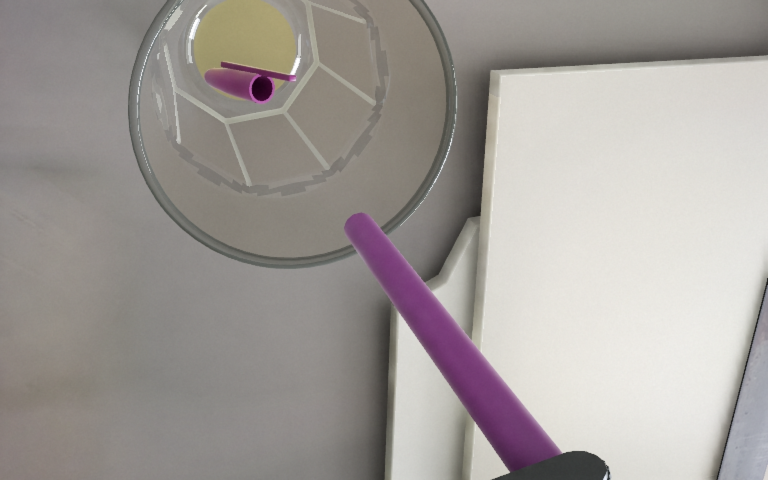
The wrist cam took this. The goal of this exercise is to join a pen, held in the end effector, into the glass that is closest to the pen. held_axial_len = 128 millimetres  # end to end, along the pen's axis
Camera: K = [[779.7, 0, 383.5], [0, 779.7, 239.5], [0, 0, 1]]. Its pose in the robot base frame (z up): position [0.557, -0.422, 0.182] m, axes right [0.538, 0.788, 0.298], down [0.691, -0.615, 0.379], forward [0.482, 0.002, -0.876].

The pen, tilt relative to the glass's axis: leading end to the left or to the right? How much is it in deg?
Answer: 0°
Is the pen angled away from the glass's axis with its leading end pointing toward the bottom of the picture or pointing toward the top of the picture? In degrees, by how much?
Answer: 0°
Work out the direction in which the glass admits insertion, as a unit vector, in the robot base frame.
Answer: [0.00, 0.00, -1.00]
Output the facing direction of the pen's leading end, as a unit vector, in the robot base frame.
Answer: [-0.01, 0.00, -1.00]
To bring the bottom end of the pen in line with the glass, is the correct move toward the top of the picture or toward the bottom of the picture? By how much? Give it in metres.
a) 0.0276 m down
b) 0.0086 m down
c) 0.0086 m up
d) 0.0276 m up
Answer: d
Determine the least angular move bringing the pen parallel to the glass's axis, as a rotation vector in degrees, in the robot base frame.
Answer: [0, -1, 0]
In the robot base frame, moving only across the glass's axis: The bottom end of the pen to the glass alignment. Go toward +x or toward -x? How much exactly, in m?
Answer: -x, 0.0292 m
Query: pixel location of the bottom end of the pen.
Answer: [359, 227]
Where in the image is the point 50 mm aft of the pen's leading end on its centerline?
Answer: [425, 314]
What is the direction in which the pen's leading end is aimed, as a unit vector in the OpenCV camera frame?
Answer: [-0.31, -0.38, 0.87]
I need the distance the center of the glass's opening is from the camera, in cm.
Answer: 20.9 cm
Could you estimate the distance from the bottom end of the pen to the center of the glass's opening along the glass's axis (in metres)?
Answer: 0.0124 m
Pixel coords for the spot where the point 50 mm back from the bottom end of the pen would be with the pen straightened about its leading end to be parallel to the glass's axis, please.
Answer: [423, 313]
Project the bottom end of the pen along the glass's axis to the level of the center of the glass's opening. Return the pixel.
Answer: [347, 211]
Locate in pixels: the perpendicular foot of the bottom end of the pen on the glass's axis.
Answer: [314, 130]
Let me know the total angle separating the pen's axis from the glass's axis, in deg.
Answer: 1°
